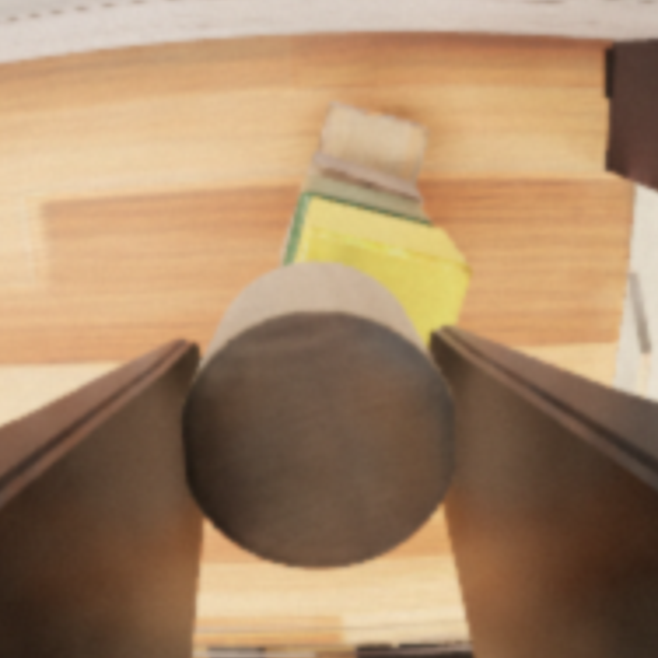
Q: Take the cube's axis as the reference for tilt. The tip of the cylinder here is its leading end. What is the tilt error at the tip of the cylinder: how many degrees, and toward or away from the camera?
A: 6° away from the camera

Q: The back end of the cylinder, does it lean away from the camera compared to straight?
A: No

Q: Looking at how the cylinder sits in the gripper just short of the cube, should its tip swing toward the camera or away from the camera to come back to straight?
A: Its tip should swing 6° toward the camera.

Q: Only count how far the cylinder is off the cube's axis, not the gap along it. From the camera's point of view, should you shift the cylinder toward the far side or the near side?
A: The far side

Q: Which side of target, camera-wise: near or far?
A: Near.

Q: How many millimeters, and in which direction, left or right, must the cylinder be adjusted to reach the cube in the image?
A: 8.6 mm, right

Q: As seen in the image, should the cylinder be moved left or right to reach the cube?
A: Right

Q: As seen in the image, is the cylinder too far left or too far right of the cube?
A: Too far left
